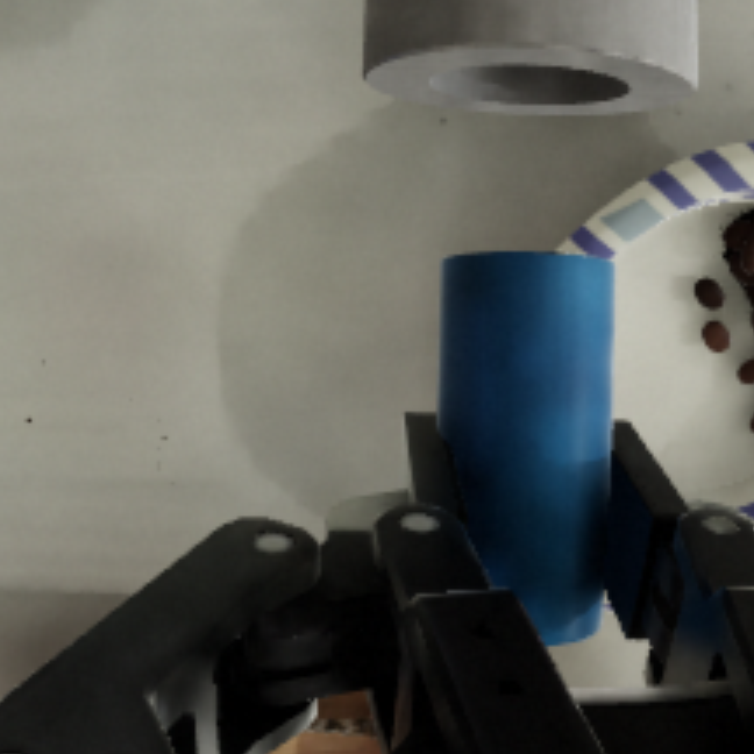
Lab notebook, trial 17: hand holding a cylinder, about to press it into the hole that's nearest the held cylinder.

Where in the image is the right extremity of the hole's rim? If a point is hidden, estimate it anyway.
[629, 91]
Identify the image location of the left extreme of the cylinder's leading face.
[440, 259]
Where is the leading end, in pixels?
[527, 261]
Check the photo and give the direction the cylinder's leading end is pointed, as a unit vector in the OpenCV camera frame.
[0.02, -1.00, -0.03]
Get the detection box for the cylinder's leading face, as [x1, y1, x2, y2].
[440, 250, 615, 270]
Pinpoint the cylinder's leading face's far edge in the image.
[527, 269]
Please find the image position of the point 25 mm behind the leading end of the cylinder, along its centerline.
[524, 414]
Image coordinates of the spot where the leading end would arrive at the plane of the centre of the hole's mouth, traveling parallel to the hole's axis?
[532, 90]
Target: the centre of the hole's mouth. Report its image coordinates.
[529, 86]
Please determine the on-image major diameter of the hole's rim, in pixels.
200
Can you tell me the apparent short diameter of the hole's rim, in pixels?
40
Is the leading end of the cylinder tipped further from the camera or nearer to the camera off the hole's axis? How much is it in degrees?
5 degrees further
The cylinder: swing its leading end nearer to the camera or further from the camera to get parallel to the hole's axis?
nearer
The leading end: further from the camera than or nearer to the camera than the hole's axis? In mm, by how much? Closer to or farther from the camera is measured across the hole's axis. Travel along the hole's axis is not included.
Can't tell exactly from this view: somewhere between 2 mm nearer and 11 mm further. I'd look again from closer, or from another side.
